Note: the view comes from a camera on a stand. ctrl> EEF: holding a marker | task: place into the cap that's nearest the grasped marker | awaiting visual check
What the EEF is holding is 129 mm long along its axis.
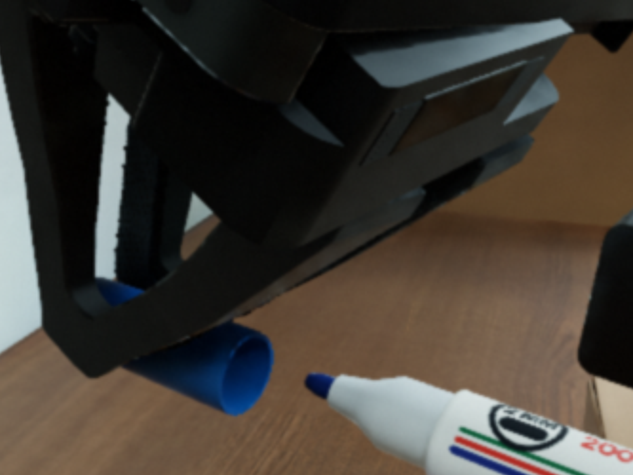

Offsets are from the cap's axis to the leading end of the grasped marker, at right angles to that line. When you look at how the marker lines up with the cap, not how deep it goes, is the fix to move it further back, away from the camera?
No
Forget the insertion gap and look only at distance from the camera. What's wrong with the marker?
Too far from the camera.
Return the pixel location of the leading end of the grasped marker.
(305, 378)
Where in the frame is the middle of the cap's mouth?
(247, 374)
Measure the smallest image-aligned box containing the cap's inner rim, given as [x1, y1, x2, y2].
[221, 337, 270, 411]
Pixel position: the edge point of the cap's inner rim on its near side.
(226, 366)
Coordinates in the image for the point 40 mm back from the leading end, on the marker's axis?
(520, 463)
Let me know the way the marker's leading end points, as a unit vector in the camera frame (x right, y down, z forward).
[-0.85, -0.31, 0.42]
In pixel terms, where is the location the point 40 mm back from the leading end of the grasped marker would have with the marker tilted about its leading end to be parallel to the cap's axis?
(521, 461)
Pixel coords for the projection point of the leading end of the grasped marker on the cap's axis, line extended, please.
(289, 391)
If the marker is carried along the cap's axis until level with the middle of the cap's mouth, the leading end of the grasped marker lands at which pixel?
(263, 362)
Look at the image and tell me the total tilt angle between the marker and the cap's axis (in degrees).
0°
